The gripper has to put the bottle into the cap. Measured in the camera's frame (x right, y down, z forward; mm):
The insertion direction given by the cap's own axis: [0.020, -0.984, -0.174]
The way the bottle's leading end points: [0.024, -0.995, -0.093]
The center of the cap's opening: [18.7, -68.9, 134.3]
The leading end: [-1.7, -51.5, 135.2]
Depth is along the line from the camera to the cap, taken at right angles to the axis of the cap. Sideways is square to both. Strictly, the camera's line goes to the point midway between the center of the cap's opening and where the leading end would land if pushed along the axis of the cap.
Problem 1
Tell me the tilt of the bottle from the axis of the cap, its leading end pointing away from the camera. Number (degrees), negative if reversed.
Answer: 4.7

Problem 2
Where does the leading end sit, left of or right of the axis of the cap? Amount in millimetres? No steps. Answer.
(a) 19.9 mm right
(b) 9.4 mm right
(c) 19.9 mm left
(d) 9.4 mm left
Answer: c

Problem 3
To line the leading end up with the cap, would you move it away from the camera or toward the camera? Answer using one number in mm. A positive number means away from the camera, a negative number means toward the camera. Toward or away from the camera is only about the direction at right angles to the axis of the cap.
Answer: 3.3

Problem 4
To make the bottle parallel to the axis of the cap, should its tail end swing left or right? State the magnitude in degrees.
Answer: 0.0°
